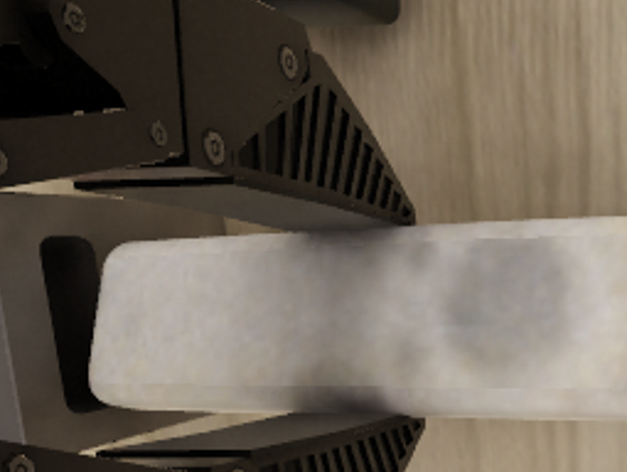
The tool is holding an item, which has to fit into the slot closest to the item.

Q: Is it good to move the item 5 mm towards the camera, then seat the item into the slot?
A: Not yet. Tilt the item's rear end 12 degrees away from the camera, pivoting on its leading end. Roll it 19 degrees counterclockwise, as seen from its rear end. Then make that move, and push it straight in.
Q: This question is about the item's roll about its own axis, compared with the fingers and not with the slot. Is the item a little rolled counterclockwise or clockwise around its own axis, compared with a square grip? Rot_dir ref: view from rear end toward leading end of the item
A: Clockwise
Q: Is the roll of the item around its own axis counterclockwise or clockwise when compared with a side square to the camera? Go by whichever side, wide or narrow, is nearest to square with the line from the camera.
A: Clockwise
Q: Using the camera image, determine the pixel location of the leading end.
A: x=113, y=325
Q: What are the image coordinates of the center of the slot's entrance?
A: x=79, y=325
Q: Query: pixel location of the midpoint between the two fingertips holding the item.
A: x=361, y=321
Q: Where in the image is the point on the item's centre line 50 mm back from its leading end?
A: x=279, y=323
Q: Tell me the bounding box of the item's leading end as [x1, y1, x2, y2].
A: [84, 256, 143, 394]
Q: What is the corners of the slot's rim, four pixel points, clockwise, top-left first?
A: x=36, y=235, x=92, y=235, x=118, y=405, x=67, y=417
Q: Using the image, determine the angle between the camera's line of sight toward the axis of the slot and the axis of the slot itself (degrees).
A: 48 degrees
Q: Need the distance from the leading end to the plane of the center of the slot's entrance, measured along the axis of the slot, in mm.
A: 4 mm
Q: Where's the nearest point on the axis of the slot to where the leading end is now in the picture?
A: x=95, y=324
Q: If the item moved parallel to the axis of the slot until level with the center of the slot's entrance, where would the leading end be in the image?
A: x=98, y=326
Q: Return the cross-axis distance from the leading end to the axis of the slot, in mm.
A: 5 mm
